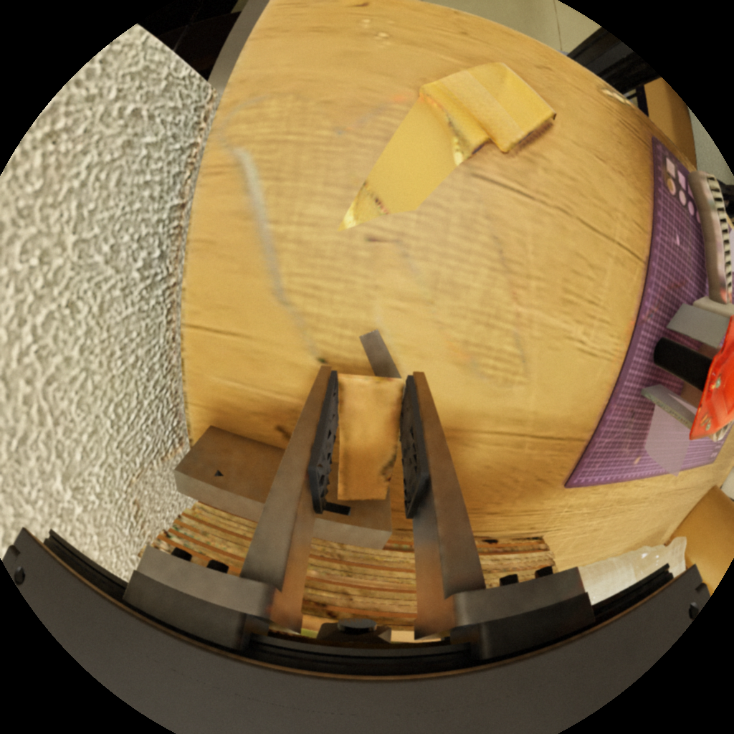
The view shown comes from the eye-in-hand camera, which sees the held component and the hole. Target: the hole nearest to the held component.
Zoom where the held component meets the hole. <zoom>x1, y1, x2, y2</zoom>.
<zoom>240, 320, 470, 550</zoom>
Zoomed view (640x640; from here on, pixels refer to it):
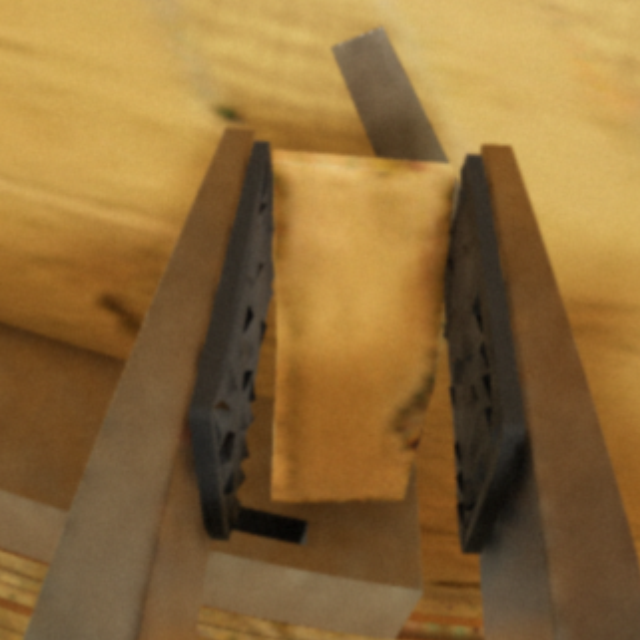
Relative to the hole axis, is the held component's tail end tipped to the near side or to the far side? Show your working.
If it were straight, the held component would be seen about 44° from end-on
It's seen about 33° from end-on
Its tail end leans 44 - 33 = 11° to the near side, so its leading end points to the far side
Answer: near side
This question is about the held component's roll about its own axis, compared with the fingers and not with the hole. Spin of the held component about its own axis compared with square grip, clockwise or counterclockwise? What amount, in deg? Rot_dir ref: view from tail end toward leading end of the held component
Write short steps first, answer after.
Across its leading end, its midline runs from (271, 498) to (402, 494)
Square in the fingers, that would run from (272, 491) to (403, 500)
So it's rolled about 7° counterclockwise
Answer: counterclockwise, 7°
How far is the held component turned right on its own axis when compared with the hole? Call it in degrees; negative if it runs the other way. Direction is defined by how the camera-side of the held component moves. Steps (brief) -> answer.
Across its leading end, its midline runs from (271, 498) to (402, 494)
Matched to the hole, that would run from (272, 491) to (403, 501)
So it's rolled about 7° right
Answer: 7
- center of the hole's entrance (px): (236, 517)
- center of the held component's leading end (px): (337, 497)
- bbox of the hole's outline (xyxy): [161, 488, 308, 545]
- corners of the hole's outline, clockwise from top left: (167, 488), (308, 521), (306, 545), (161, 512)
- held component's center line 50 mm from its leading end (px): (357, 306)
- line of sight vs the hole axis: 40°
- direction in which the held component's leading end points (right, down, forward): [-0.07, 0.86, 0.50]
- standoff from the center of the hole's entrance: 12.4 mm
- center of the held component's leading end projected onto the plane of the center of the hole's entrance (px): (321, 536)
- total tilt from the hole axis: 15°
